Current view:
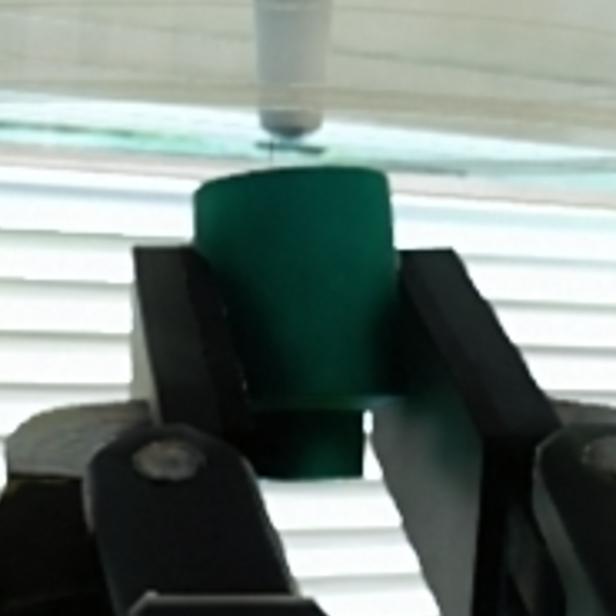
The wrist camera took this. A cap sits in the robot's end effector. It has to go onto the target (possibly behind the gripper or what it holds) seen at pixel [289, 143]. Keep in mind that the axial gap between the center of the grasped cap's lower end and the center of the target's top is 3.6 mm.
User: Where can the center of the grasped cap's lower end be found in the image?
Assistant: (289, 180)
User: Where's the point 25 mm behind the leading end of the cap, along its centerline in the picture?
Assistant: (304, 454)
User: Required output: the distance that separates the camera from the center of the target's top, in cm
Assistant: 17.2 cm
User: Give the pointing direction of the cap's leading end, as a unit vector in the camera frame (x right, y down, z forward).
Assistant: [0.00, -0.96, 0.27]
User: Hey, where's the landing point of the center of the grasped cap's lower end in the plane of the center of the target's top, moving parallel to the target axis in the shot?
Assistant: (290, 141)
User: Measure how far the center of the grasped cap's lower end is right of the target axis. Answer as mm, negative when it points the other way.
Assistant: 0.0
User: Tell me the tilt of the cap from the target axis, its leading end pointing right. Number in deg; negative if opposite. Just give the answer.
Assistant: -5
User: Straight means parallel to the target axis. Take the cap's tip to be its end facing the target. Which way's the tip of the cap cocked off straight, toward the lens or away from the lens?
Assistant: Away
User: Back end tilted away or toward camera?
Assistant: toward
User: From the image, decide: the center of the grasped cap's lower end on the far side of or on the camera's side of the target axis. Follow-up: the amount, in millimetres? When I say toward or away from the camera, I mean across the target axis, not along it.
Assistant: Can't tell exactly from this view: somewhere between 16.0 mm to the camera's side and 4.0 mm to the far side. A closer look or another angle would help.
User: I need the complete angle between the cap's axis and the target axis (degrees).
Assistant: 9 degrees
